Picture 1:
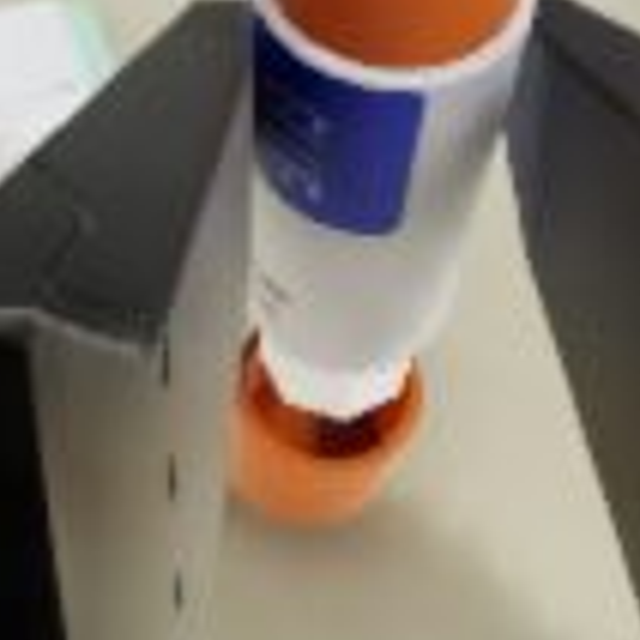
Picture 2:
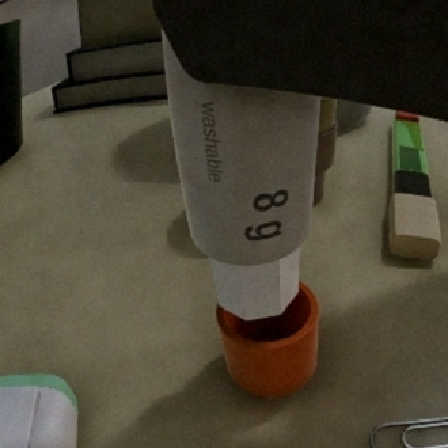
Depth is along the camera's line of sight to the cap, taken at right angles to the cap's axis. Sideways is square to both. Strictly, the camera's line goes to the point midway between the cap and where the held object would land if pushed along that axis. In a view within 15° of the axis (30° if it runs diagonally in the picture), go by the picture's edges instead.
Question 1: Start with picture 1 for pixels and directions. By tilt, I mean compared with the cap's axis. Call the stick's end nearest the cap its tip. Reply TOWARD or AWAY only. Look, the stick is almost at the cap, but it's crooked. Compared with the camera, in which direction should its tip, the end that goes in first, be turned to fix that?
TOWARD
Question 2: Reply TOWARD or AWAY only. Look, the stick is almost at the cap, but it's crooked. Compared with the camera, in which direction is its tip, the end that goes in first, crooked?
AWAY
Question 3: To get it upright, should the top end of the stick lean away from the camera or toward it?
away
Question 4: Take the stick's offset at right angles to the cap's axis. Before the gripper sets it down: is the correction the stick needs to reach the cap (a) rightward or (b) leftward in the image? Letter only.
a
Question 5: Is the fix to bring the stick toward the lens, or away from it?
Toward the lens, 2 mm.
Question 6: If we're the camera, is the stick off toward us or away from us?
away from us
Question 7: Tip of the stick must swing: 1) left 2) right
1
